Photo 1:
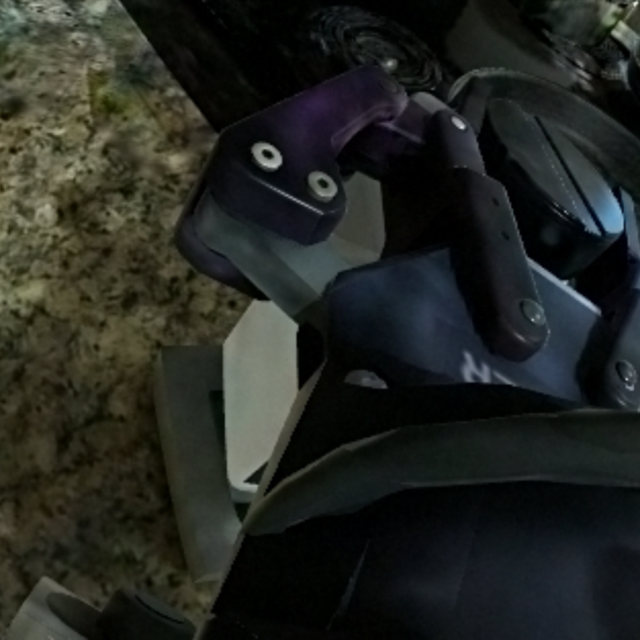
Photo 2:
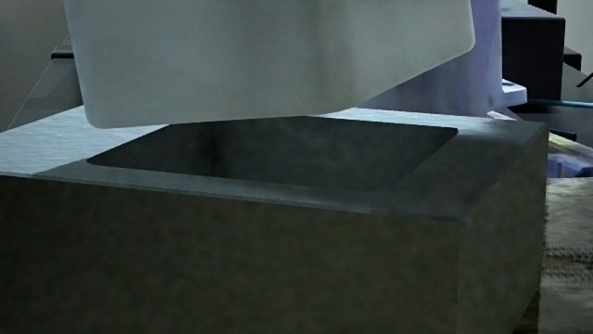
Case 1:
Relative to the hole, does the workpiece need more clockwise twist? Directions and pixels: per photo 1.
No.
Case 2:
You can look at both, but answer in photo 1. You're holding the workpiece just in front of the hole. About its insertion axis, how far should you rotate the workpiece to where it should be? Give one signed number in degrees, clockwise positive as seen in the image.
-11°
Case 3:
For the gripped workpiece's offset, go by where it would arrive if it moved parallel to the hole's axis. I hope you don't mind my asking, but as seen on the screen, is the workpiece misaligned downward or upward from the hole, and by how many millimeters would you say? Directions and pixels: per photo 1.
Upward, 2 mm
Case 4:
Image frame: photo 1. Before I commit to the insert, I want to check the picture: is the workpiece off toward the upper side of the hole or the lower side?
It's off toward the upper side in the picture.
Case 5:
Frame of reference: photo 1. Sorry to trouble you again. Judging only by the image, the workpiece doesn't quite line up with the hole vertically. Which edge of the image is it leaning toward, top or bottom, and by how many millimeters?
Top, 2 mm
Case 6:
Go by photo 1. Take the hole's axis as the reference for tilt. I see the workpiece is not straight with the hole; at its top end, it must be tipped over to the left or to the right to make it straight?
It must be tipped to the left.
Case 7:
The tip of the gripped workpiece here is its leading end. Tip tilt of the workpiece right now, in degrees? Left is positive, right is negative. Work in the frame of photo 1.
+8°
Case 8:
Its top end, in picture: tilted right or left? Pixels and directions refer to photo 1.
right
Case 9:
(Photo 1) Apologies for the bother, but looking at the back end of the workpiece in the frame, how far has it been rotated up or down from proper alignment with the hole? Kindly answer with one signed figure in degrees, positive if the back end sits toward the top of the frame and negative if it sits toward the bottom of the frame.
+7°
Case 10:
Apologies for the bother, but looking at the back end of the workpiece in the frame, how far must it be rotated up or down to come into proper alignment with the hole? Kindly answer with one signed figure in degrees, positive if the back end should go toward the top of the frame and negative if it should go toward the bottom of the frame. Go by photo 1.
-7°
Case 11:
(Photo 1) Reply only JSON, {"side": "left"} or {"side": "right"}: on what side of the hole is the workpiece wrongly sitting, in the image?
{"side": "left"}
